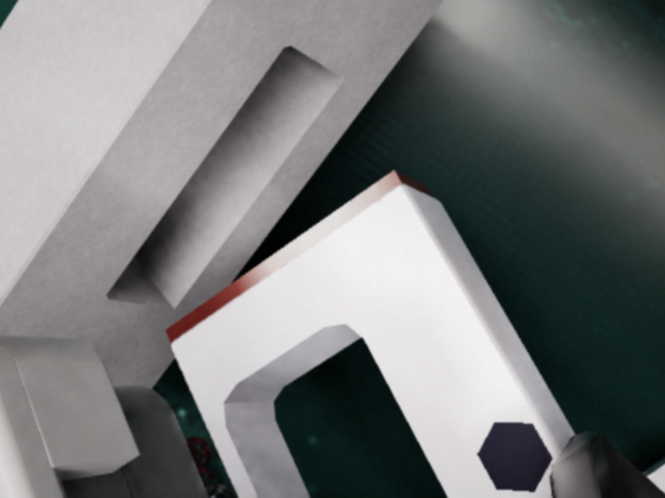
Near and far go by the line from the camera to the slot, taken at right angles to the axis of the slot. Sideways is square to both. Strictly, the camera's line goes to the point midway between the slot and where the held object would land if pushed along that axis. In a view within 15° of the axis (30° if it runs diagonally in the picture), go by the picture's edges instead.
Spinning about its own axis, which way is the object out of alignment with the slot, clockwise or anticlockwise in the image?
It's out clockwise.

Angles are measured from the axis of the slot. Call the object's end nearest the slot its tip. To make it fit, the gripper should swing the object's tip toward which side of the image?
Left

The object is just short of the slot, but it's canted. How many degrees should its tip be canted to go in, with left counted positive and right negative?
+15°

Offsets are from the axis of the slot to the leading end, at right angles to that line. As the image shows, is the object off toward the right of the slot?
Yes

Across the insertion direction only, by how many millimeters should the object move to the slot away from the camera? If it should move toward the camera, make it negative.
-15.4 mm

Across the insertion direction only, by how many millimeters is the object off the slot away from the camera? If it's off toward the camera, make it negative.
+15.4 mm

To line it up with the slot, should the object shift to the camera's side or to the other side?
the camera's side

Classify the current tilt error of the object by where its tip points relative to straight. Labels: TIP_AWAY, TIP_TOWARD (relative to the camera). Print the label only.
TIP_TOWARD
